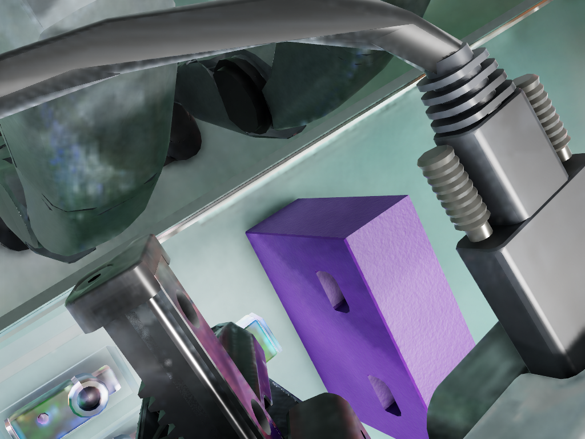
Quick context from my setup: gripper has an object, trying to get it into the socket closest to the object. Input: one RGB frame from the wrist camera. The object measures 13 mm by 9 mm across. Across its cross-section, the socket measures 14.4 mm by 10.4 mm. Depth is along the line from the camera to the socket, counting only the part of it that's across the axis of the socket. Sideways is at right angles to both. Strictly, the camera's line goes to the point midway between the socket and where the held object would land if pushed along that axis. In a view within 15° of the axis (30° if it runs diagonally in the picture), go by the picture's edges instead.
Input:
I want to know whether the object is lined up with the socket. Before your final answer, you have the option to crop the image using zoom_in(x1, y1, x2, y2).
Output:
zoom_in(250, 230, 400, 380)
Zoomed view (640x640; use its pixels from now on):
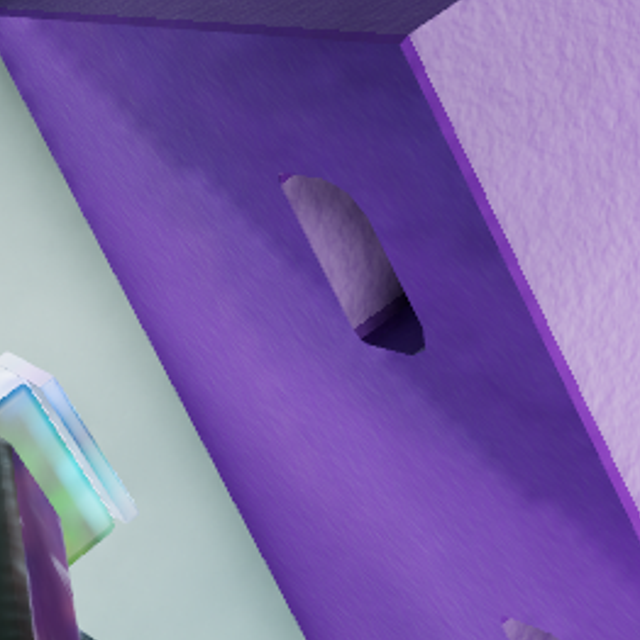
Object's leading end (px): [74, 430]
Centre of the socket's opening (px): [355, 265]
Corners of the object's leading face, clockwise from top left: [4, 344], [51, 370], [145, 518], [95, 487]
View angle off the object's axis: 78.7°
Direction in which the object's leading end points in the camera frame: [0.76, -0.56, 0.32]
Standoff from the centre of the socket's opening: 23.6 mm
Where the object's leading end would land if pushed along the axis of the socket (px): [342, 239]
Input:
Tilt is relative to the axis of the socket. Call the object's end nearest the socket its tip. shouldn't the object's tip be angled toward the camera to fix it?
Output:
no
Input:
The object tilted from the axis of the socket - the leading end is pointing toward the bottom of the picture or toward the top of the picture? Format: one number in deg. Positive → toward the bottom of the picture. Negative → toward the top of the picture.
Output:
-2.8
